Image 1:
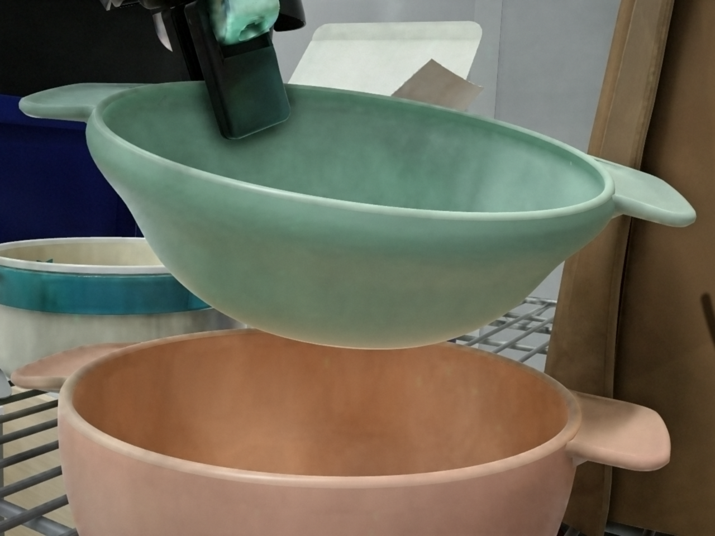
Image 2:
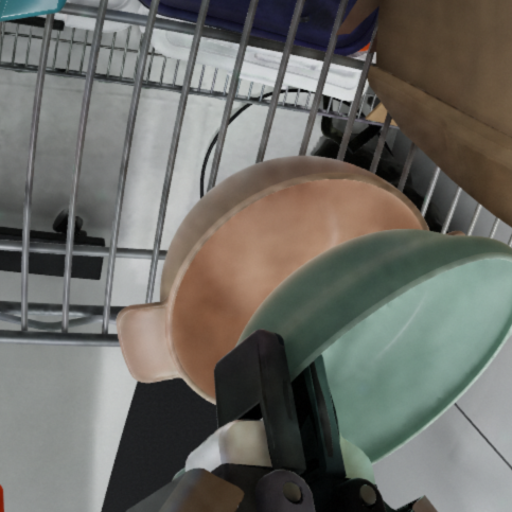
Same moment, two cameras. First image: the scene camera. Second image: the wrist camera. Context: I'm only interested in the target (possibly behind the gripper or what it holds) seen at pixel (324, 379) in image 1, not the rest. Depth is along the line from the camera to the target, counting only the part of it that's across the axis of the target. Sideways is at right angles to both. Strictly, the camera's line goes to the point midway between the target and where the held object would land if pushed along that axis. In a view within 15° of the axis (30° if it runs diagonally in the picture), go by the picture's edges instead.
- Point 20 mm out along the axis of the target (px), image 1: (328, 298)
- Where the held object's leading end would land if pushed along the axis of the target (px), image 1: (334, 364)
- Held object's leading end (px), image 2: (333, 317)

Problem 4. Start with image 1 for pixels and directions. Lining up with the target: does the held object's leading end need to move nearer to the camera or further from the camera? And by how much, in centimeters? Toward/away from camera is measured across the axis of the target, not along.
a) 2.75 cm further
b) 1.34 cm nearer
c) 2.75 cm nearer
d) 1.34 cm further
b
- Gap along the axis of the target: 2.33 cm

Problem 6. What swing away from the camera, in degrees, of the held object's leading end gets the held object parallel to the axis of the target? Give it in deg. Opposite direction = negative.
-14.9

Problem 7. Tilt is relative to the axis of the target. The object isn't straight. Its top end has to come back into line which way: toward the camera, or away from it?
away
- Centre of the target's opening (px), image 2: (312, 309)
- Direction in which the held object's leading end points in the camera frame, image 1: [-0.14, 0.92, 0.38]

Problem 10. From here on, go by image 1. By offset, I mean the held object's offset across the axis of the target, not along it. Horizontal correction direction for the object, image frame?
left

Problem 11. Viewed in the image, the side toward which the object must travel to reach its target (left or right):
Left
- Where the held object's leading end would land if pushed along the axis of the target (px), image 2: (308, 283)
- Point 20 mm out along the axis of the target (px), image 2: (332, 339)

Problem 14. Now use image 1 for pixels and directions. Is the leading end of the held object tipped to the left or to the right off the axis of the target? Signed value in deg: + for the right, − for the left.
-4.9
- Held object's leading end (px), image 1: (338, 276)
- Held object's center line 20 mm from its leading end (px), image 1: (348, 203)
